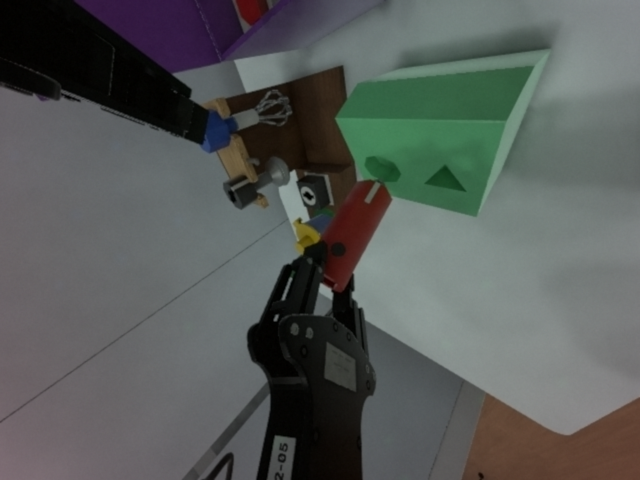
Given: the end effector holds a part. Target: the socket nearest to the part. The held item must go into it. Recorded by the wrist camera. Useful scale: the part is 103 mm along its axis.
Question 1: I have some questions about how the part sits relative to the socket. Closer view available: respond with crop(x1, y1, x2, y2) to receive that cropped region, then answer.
crop(250, 110, 470, 330)
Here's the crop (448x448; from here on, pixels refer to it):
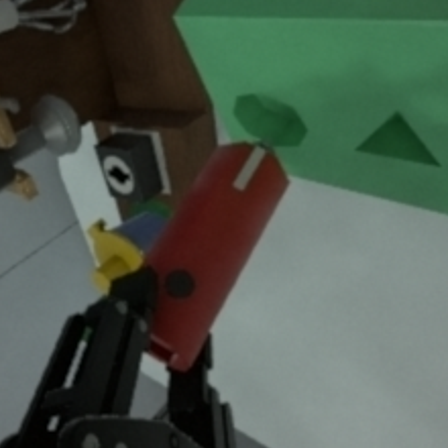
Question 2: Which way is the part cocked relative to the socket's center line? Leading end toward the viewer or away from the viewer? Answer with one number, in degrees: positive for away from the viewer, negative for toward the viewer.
14
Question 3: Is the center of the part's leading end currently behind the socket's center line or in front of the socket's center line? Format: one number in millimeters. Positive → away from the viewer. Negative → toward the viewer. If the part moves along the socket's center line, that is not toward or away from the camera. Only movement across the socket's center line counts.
-5.6
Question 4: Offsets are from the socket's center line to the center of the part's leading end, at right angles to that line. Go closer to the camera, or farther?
Farther.
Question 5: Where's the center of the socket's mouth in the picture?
[268, 121]
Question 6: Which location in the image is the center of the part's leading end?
[263, 149]
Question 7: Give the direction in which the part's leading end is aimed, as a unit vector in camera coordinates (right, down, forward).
[0.51, -0.78, 0.35]
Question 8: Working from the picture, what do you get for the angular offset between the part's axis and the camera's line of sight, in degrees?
49 degrees
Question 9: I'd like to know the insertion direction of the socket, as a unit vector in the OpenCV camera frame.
[0.51, -0.85, 0.12]
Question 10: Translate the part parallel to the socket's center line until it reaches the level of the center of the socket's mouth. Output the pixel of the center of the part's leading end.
[280, 120]
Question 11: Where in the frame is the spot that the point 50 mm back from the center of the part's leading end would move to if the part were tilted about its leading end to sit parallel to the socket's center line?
[208, 243]
